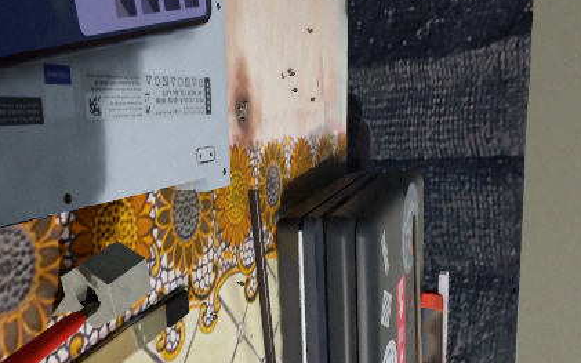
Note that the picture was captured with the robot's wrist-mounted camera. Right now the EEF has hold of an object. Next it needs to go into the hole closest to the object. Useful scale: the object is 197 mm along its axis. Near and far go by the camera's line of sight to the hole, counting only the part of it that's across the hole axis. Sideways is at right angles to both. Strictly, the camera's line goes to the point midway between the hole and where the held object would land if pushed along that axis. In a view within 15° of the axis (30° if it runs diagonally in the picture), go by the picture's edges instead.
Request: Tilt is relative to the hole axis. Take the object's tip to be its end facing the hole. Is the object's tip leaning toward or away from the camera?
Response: It's leaning away from the camera.

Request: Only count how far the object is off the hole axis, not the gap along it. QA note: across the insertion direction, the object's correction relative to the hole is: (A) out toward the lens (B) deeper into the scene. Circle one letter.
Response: B

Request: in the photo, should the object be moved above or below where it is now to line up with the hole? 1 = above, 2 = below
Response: 1
